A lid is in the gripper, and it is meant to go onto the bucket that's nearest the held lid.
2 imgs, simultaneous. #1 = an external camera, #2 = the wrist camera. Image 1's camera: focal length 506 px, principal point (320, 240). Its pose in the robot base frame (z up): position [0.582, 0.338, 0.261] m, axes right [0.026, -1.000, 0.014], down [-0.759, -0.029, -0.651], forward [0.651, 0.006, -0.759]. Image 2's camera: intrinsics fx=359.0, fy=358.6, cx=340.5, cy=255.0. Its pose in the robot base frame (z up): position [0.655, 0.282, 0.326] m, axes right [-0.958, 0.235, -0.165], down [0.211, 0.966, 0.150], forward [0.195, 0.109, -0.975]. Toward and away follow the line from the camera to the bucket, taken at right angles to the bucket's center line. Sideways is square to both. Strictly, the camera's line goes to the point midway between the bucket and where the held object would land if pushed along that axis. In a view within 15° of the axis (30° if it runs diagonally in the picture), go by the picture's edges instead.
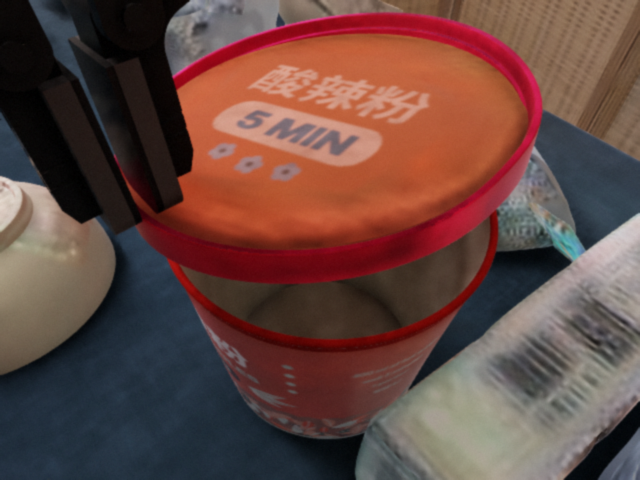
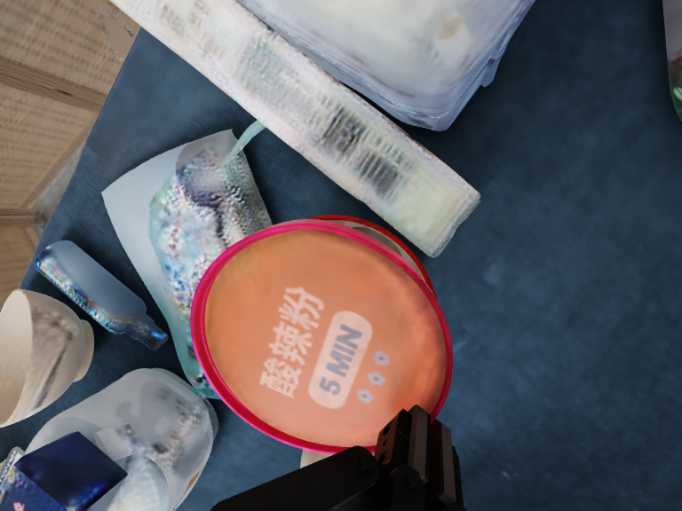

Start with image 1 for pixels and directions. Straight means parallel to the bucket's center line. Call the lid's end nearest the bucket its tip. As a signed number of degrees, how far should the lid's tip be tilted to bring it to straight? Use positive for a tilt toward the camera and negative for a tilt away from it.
-6°
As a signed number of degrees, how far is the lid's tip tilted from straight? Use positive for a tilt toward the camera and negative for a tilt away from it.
+6°
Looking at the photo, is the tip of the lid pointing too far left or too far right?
It's pointing too far right.
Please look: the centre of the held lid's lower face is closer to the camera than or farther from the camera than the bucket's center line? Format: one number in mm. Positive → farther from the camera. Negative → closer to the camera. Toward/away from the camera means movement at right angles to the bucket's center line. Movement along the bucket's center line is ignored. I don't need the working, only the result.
3.9
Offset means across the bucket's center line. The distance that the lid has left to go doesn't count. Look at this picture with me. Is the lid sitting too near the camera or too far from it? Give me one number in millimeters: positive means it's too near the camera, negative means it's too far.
-3.9 mm
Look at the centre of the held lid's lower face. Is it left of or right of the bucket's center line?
Left
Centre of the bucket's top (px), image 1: (329, 200)
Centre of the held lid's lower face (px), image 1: (322, 140)
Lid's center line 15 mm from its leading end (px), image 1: (316, 95)
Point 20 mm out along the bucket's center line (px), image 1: (331, 154)
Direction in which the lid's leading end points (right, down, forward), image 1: [0.12, 0.73, 0.68]
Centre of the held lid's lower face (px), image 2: (321, 339)
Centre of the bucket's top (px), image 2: (335, 318)
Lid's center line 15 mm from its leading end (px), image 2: (312, 357)
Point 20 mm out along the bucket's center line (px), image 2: (328, 331)
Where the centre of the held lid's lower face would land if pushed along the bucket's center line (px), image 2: (330, 324)
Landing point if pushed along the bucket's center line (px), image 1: (321, 192)
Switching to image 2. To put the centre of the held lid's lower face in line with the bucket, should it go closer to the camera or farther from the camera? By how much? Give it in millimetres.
Closer, 4.8 mm
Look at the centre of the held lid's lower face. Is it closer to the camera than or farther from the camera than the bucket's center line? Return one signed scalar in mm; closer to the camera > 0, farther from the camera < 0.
-4.8
